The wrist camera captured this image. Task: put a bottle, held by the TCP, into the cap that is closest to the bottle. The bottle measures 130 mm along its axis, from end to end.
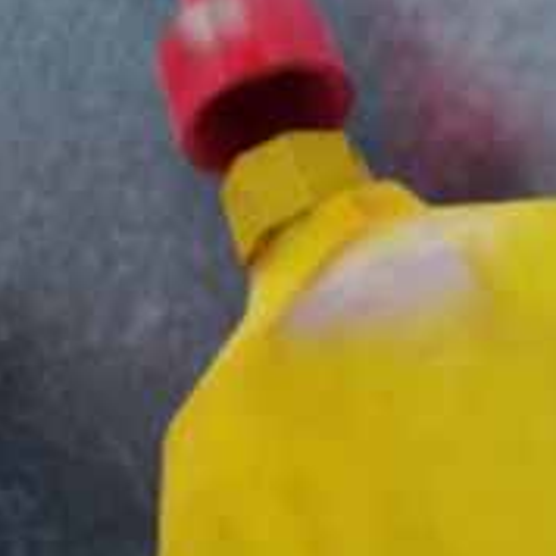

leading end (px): [291, 173]
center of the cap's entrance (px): [268, 120]
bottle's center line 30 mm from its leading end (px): [386, 432]
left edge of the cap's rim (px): [192, 147]
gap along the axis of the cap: 5.9 mm
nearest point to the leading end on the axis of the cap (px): [284, 165]

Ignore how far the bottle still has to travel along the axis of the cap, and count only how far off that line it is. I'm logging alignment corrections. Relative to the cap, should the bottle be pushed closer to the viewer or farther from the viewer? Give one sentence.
It should be pushed closer to the viewer.

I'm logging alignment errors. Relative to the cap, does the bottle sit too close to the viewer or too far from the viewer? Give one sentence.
It sits too far from the viewer.

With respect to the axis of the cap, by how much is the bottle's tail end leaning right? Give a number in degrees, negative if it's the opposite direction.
-1

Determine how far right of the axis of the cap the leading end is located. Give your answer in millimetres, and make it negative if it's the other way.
+0.4
